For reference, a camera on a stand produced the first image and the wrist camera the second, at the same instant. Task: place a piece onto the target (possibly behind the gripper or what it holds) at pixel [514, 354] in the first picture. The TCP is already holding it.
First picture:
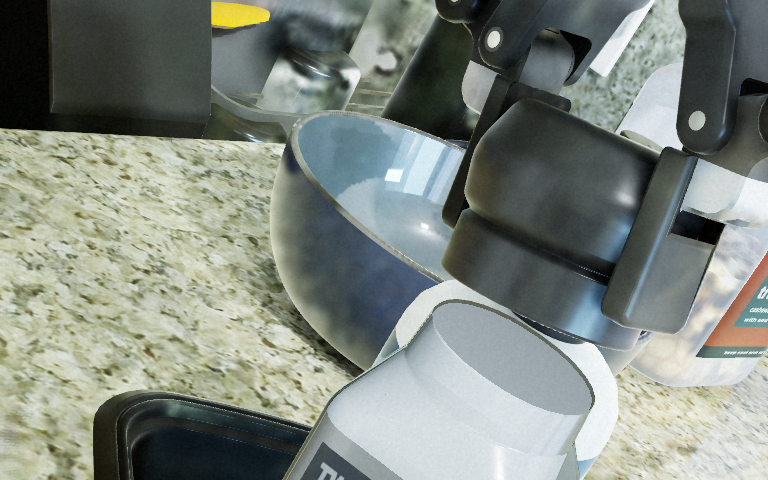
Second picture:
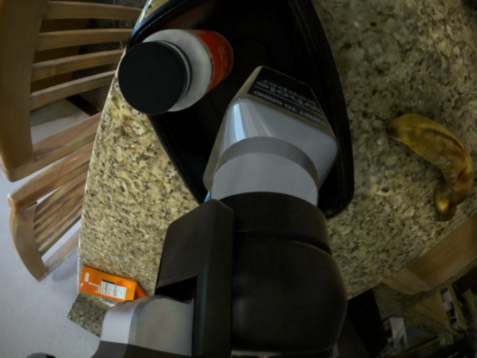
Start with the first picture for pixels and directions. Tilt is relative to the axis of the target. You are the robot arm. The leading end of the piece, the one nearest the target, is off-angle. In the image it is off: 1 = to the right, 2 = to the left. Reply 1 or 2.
1
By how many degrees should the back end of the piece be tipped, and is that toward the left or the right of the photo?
7.8°, toward the right.
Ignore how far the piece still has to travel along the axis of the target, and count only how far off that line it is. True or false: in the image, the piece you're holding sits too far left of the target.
True
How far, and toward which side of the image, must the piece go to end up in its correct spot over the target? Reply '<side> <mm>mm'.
right 1.9mm
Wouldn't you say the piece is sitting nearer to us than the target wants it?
No
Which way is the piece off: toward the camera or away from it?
Away from the camera, 5.7 mm.
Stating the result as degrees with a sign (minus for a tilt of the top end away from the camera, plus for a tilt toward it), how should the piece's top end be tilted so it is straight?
+11.5°
